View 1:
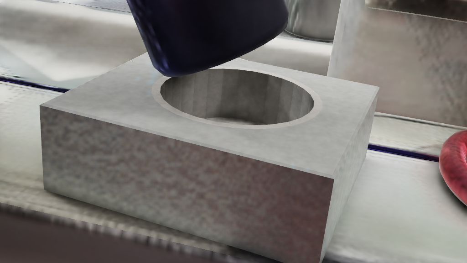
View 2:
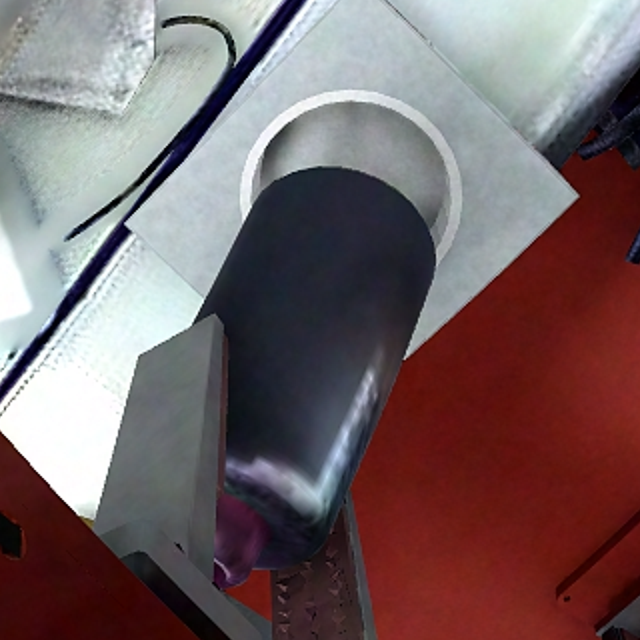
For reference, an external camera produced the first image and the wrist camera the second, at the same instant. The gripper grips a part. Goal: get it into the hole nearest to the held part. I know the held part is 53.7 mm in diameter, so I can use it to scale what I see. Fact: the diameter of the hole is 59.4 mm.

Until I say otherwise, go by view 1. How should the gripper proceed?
Tilt the part's back end 26° to the right and 3° toward the viewer, pivoting on its leading end. Shift the part 0.65 cm to the right. Then slide it straight in.

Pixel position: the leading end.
[224, 47]

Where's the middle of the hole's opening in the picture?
[237, 93]

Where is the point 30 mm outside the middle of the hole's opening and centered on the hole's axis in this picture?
[244, 17]

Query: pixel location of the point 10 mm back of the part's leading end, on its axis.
[214, 22]

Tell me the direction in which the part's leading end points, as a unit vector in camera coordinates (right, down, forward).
[0.37, 0.87, 0.33]

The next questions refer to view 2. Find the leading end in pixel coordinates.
[343, 239]

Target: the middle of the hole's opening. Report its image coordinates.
[350, 200]

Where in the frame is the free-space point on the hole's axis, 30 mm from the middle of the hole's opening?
[348, 229]

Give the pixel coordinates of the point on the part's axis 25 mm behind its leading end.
[318, 300]

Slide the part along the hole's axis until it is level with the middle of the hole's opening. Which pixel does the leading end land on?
[345, 221]

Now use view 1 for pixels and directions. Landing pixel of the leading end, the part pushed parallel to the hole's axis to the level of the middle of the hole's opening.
[220, 93]
